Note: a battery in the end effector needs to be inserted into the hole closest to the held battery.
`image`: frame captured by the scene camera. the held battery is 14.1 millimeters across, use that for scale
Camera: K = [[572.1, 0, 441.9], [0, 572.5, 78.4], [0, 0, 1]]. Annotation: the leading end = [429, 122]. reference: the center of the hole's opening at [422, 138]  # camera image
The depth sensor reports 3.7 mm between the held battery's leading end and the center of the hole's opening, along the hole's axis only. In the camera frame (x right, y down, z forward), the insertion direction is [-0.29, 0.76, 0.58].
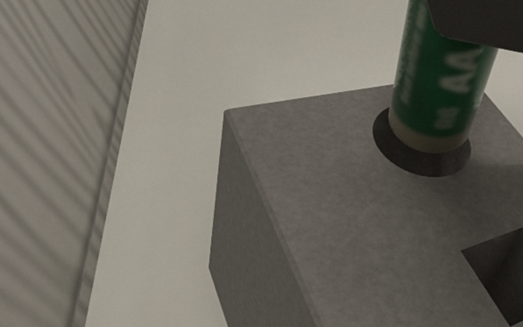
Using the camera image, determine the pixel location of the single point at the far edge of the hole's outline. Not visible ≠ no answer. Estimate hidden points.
[434, 108]
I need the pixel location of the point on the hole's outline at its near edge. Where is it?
[409, 172]
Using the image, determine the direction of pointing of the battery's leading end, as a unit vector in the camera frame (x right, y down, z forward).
[-0.18, 0.69, 0.70]
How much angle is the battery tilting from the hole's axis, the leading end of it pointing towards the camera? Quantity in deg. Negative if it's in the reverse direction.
-10
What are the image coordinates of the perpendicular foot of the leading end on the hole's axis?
[428, 122]
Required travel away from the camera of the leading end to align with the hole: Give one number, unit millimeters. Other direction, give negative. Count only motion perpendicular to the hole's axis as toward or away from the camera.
-0.1
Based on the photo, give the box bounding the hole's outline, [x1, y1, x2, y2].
[372, 103, 471, 177]
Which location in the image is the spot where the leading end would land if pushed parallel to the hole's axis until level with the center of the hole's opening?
[423, 137]
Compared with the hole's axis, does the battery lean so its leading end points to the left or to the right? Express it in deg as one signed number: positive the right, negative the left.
4
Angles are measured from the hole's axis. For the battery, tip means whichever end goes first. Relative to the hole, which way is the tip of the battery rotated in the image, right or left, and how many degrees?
Right, 4 degrees
